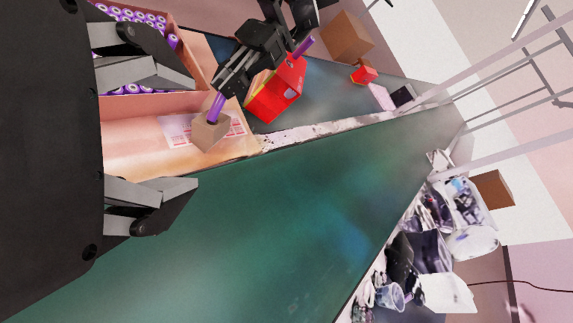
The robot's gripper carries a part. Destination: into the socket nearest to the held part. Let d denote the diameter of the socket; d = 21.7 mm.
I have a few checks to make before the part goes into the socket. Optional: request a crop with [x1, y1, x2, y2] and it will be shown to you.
[150, 80, 250, 180]
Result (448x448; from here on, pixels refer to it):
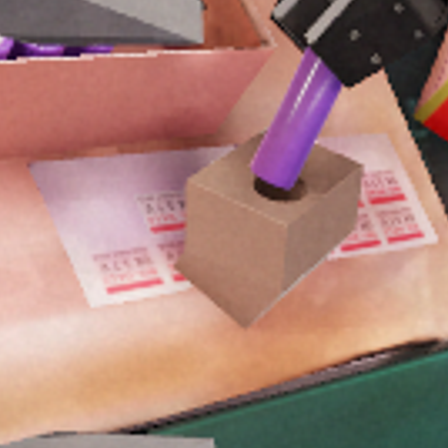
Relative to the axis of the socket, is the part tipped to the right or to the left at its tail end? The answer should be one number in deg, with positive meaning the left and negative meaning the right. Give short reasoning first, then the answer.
Leading end at x=270, y=179
30 mm back along its center line: x=303, y=112
If it were straight, that would be at x=275, y=113
The difference has a component of 28.1 px to the right
At about 2.69 px/mm, that's 28.1 / 2.69 = 10.4 mm
Its tail end leans asin(10.4 / 30) = 20° that way, so its leading end points to the left
So: -20
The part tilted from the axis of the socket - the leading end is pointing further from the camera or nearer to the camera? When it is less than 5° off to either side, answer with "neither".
nearer
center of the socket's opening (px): x=281, y=186
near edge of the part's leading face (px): x=273, y=185
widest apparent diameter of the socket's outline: 55 px
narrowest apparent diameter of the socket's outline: 30 px
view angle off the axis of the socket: 56°
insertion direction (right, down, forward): [-0.27, 0.72, 0.64]
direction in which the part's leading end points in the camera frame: [-0.50, 0.85, 0.19]
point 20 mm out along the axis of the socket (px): x=284, y=145
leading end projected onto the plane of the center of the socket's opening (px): x=269, y=190
